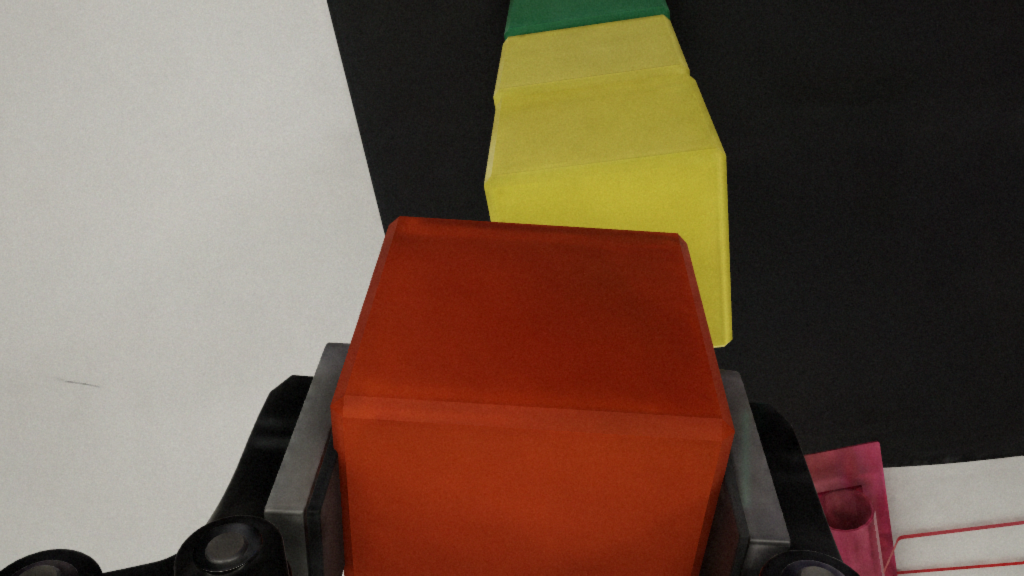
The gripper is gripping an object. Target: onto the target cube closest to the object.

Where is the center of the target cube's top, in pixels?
(614, 270)

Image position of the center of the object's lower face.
(529, 339)

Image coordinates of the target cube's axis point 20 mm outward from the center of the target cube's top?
(620, 323)

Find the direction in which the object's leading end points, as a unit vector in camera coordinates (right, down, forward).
[0.04, -0.54, 0.84]

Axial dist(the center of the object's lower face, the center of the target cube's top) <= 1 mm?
no

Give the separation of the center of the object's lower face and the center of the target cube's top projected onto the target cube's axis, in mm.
33

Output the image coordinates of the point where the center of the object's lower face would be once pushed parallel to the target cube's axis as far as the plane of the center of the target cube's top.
(533, 249)

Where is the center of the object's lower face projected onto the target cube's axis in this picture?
(625, 363)

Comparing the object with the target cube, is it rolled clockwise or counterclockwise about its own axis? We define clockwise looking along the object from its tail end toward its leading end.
clockwise

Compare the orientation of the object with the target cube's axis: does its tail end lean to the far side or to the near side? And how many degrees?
0°

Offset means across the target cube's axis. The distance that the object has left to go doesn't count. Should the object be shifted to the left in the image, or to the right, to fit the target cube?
It should be shifted to the right.

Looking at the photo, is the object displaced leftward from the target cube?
Yes

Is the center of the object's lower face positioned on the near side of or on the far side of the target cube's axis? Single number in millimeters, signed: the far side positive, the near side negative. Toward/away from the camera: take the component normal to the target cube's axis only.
-6

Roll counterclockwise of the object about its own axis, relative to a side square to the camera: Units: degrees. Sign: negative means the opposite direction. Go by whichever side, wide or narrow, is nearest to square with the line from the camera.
-2
